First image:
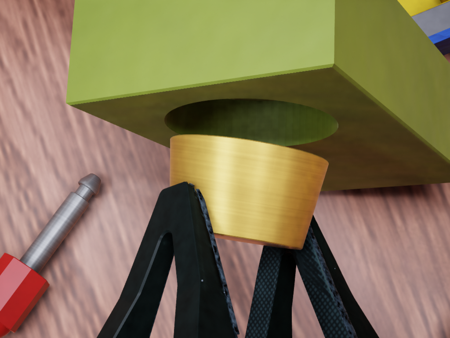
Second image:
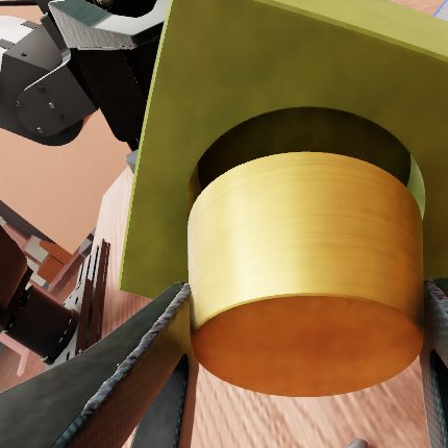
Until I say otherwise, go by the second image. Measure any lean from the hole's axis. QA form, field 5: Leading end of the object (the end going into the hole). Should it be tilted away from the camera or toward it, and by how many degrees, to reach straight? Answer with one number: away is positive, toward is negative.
9°
